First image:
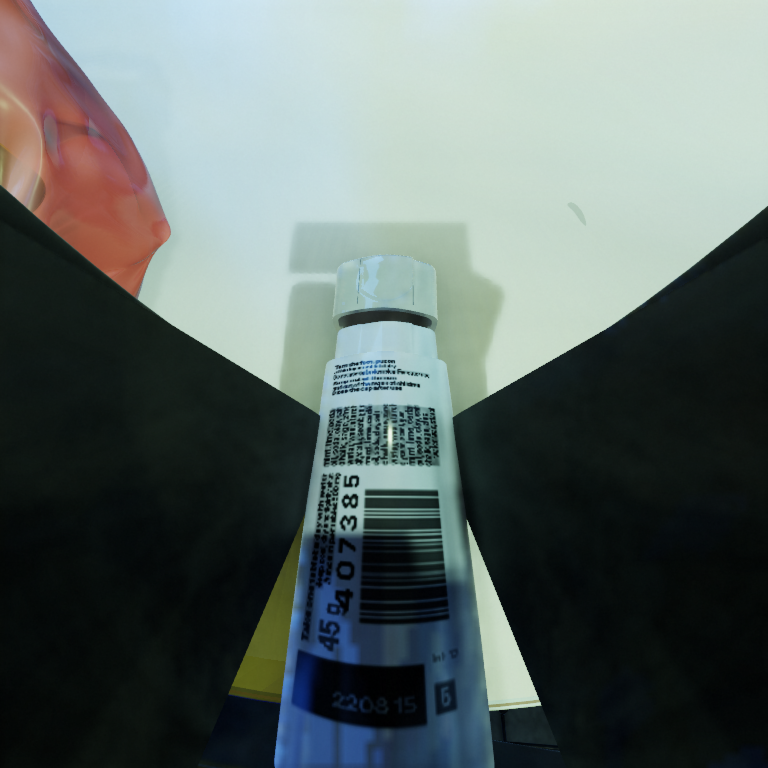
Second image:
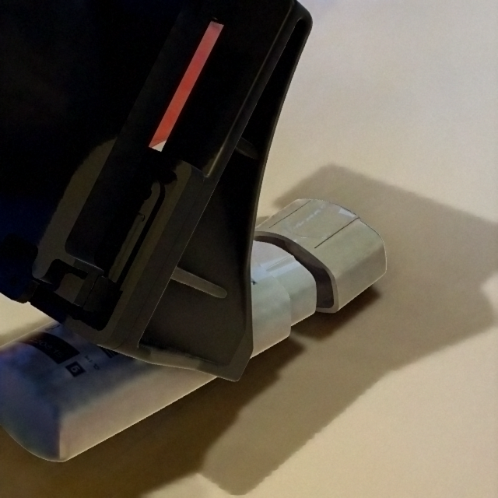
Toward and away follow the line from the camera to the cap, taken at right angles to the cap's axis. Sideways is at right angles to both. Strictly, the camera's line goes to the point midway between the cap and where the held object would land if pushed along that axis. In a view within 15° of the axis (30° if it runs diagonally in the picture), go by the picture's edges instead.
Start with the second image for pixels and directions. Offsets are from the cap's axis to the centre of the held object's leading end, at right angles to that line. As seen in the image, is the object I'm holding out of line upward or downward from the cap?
upward

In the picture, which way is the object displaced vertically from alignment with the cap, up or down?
Up

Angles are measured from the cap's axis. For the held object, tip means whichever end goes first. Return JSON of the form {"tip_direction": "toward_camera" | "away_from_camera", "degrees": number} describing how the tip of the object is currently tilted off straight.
{"tip_direction": "away_from_camera", "degrees": 8}

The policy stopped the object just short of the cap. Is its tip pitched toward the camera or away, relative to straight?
Its tip is pitched away from the camera.

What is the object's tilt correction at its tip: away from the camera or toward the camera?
The tip needs 8° toward the camera.

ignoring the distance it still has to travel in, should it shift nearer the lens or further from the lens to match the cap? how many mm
further from the lens, 3.0 mm

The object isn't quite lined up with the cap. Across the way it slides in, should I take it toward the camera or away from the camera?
away

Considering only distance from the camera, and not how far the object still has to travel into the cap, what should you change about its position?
Move it farther from the camera

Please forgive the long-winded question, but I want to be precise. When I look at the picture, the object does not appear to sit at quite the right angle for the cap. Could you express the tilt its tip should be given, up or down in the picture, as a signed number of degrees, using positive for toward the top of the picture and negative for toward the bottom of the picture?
+7°
